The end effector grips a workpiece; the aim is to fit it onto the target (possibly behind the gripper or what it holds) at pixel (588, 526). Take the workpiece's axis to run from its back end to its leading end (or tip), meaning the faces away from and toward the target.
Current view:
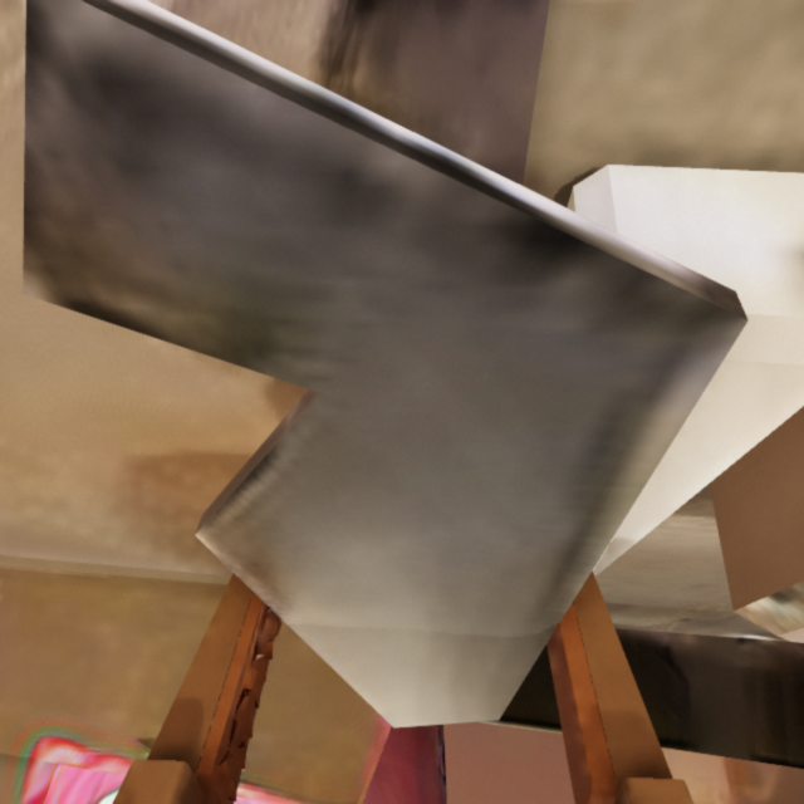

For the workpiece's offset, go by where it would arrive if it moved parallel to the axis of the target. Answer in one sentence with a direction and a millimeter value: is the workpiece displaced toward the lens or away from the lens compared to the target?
It is displaced 17.7 mm toward the lens.
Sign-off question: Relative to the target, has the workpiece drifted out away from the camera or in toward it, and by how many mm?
In toward the camera, 17.7 mm
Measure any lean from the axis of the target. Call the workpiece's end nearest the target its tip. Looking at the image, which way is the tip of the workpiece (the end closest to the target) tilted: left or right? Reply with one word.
left
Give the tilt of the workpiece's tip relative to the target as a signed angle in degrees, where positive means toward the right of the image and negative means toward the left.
-2°
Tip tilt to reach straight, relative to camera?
9° toward the camera.
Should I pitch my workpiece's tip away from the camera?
No.
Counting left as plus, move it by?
-37.7 mm
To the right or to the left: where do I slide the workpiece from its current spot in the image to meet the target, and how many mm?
To the right, 37.7 mm
